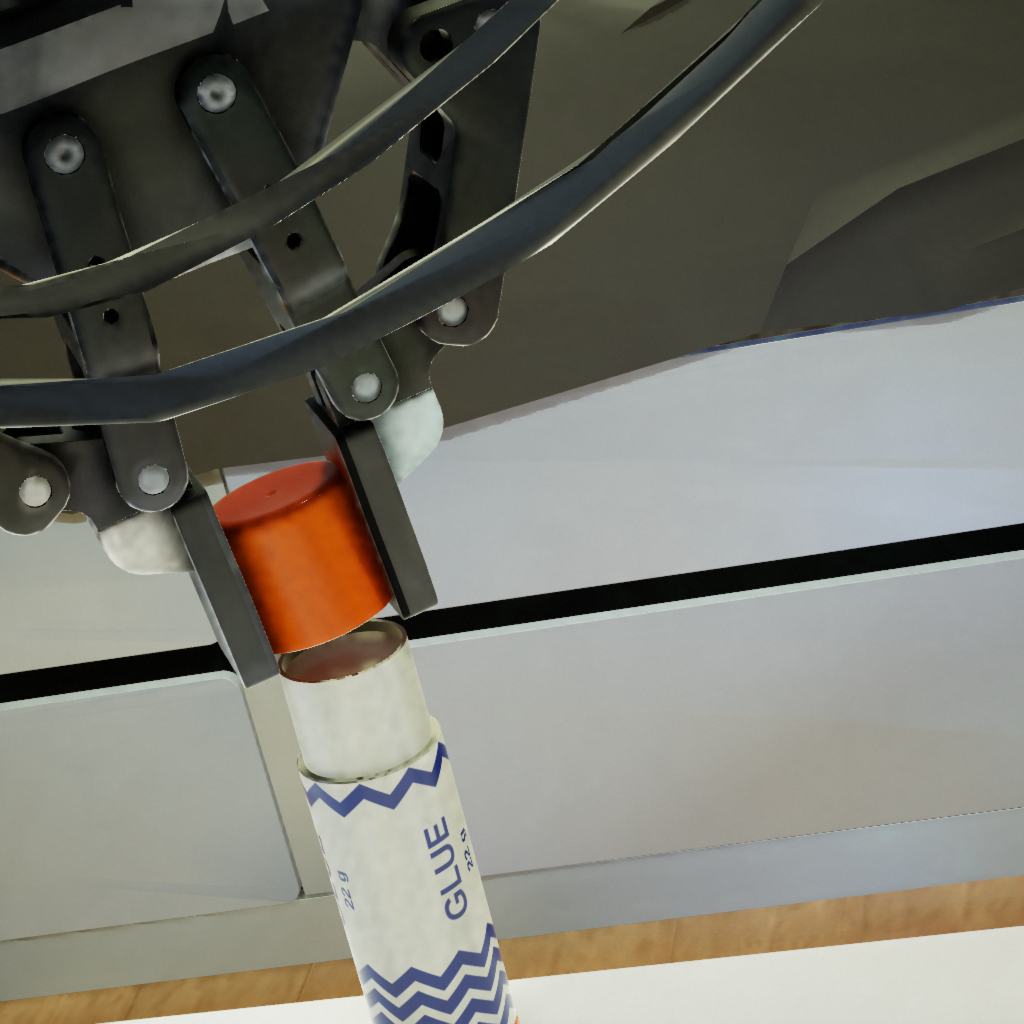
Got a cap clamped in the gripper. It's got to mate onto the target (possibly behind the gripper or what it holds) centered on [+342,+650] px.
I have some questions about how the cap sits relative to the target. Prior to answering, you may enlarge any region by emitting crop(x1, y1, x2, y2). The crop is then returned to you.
crop(190, 450, 470, 730)
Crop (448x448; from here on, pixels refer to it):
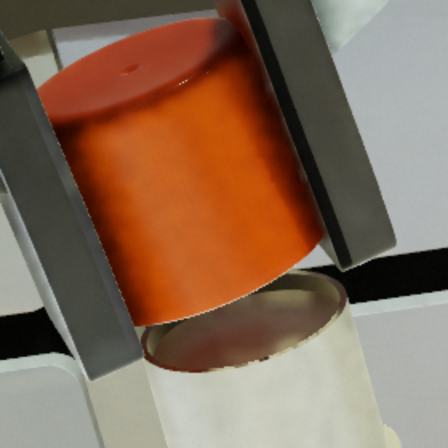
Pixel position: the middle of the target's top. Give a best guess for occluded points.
(243, 320)
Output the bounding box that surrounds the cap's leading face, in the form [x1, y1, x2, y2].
[97, 207, 327, 327]
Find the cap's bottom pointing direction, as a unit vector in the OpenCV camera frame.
[0.34, 0.88, 0.32]
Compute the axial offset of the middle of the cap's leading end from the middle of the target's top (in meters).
0.0064 m
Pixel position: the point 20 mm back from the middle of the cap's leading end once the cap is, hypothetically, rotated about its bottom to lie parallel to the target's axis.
(166, 102)
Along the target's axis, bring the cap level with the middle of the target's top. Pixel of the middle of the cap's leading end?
(227, 317)
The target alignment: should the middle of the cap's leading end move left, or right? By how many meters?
right, 0.0016 m
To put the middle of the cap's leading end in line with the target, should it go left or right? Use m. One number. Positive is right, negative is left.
+0.0016
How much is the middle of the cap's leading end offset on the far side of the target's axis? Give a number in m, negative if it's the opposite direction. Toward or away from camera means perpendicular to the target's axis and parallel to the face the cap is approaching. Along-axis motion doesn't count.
+0.0020
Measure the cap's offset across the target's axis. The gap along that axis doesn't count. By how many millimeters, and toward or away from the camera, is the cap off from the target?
2.0 mm away from the camera.
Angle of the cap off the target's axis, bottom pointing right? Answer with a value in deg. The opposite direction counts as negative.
+6.6
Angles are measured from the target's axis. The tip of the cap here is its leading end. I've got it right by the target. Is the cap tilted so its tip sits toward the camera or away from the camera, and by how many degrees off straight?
Tip toward the camera, 4.3°
